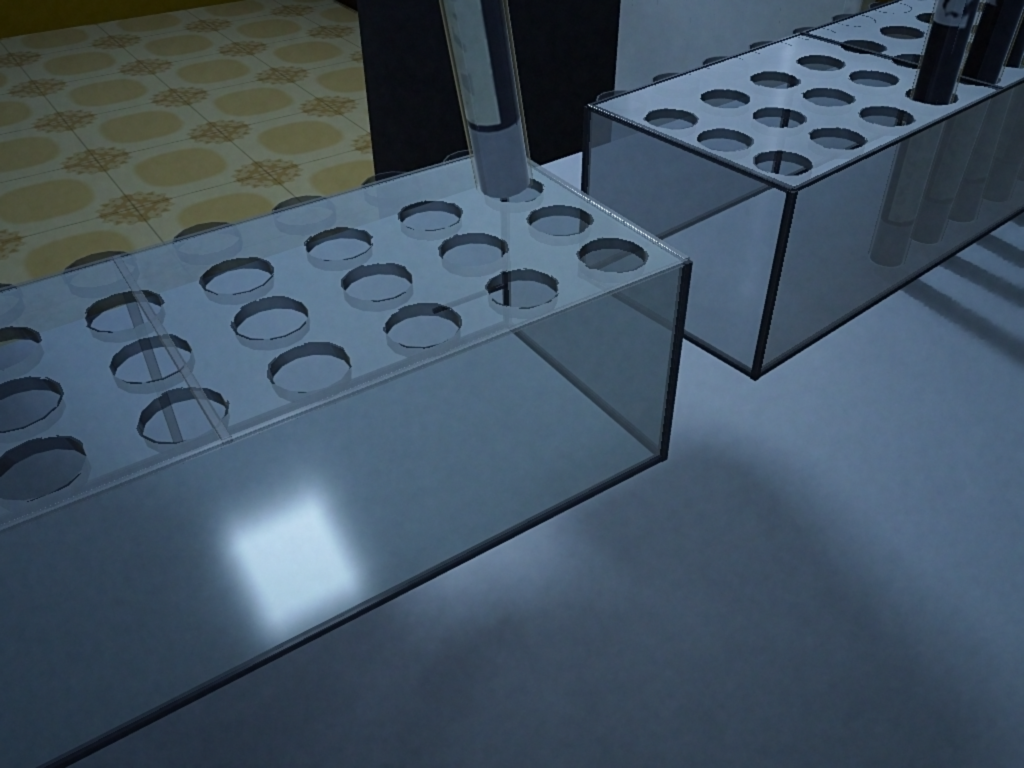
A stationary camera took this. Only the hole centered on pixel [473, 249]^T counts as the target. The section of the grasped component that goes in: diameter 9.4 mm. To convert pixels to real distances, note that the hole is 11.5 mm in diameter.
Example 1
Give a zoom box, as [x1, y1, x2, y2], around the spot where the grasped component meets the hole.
[370, 0, 740, 370]
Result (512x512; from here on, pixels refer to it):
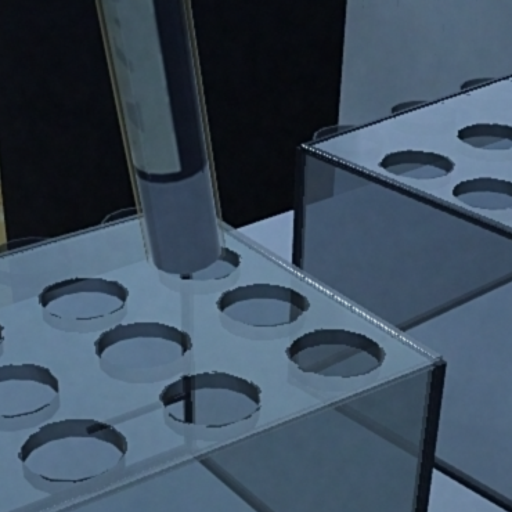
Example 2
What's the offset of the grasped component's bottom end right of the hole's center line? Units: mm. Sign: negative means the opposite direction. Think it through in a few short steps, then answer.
Lower end at (186, 254), hole at (143, 345)
Gap along the axis ≈ 13.2 mm
Pushed straight in, it lands at (187, 351)
Its miss has a component of 43.9 px right
Scale that way ≈ 7.89 px/mm
Offset = 43.9 / 7.89 = 5.6 mm
Answer: 5.6
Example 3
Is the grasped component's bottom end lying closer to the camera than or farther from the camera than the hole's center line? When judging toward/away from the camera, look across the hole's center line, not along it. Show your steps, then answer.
Lower end at (186, 254), hole at (143, 345)
Gap along the axis ≈ 13.2 mm
Pushed straight in, it lands at (187, 351)
Its miss has a component of 7.2 px closer to the camera
Scale that way ≈ 3.91 px/mm
Offset = 7.2 / 3.91 = 1.8 mm
Answer: closer
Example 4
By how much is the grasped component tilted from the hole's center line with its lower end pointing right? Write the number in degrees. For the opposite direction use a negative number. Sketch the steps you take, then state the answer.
Lower end at (186, 254)
20 mm back along its center line: (159, 96)
If it were straight, that would be at (185, 85)
The difference has a component of 26.4 px left
At about 9.19 px/mm, that's 26.4 / 9.19 = 2.9 mm
Its top leans asin(2.9 / 20) = 8° that way, so its lower end points right
Answer: 8
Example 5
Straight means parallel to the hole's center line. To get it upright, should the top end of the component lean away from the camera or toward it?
away
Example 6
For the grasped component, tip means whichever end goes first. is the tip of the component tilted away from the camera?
yes
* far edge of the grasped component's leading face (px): (185, 233)
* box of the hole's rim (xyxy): [97, 323, 188, 368]
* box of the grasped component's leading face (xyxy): [148, 232, 226, 277]
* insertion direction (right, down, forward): [0.00, 0.79, 0.61]
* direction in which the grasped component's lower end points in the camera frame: [0.14, 0.70, 0.70]
